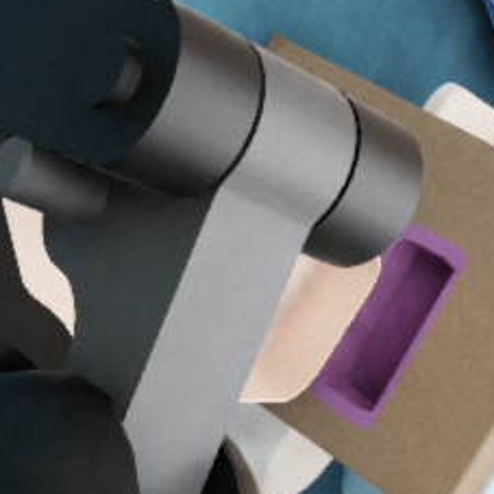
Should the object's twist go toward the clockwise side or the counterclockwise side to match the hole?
counterclockwise
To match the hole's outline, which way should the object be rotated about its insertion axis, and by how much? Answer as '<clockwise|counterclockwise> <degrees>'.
counterclockwise 4
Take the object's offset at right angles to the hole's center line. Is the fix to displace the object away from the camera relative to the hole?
No
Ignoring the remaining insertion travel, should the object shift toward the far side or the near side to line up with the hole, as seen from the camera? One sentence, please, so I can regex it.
It should shift toward the near side.
